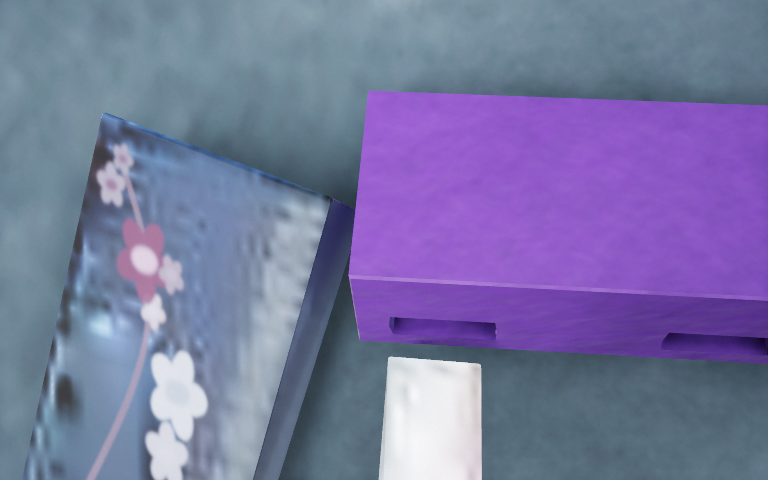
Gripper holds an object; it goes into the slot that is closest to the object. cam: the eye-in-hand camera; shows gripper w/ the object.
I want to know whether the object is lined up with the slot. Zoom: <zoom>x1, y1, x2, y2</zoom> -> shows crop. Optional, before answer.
<zoom>270, 220, 530, 480</zoom>
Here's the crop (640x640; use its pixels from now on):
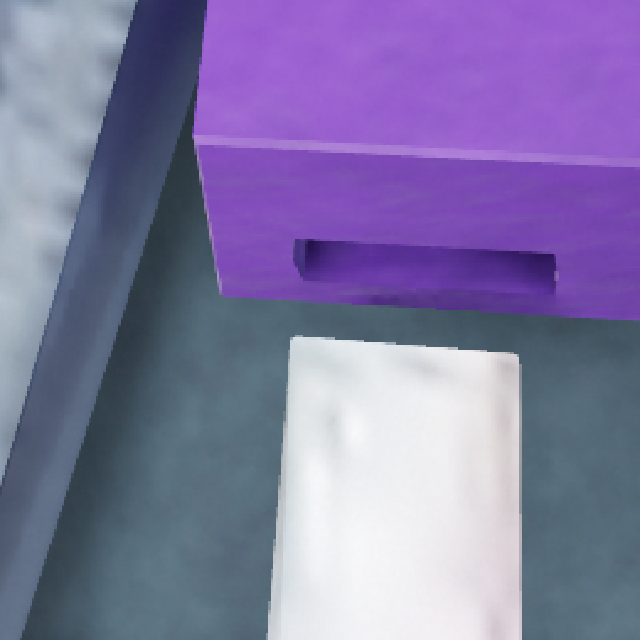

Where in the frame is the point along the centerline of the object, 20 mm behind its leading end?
(395, 588)

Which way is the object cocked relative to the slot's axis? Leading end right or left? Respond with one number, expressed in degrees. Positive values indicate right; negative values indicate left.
-0.6

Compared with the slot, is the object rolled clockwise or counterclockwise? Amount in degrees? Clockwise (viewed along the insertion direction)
clockwise, 7.1 degrees

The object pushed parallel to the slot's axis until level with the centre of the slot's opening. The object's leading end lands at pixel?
(408, 265)

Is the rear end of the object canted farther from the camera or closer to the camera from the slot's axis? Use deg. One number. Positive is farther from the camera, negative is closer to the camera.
-0.5

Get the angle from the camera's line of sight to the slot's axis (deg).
67.4 degrees

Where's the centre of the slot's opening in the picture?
(425, 267)

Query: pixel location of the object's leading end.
(403, 358)

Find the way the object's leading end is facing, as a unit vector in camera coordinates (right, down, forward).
[0.07, -0.87, 0.48]
